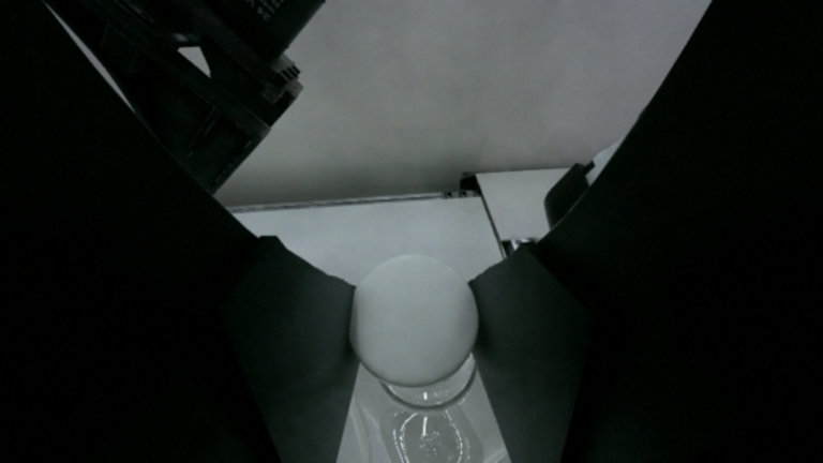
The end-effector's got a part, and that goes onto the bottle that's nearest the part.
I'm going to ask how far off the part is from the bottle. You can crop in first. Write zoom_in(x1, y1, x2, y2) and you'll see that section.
zoom_in(300, 230, 500, 430)
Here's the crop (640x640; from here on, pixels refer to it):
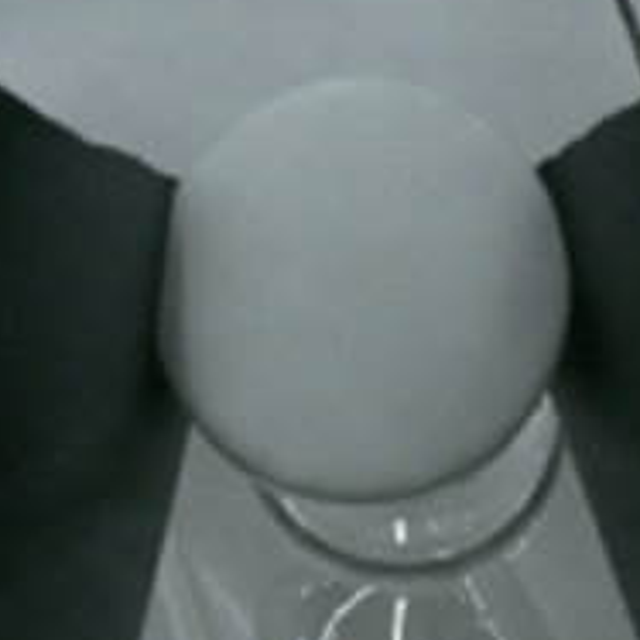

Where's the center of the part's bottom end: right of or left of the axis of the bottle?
Left

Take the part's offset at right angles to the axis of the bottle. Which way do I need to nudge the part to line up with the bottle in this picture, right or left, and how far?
Right, 3.5 mm

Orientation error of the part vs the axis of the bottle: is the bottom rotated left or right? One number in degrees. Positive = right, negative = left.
-1

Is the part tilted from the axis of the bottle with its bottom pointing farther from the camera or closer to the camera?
Farther

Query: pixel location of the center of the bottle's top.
(397, 339)

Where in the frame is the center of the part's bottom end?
(361, 295)

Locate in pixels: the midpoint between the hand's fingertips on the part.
(356, 170)

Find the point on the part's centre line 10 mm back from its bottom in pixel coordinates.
(359, 265)

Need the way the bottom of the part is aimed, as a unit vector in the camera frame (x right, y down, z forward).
[0.02, 0.55, 0.83]

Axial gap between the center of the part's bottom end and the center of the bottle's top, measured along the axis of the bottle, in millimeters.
10.7 mm

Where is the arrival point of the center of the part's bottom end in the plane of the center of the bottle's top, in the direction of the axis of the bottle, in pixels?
(366, 340)

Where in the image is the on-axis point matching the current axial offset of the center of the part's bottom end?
(395, 293)
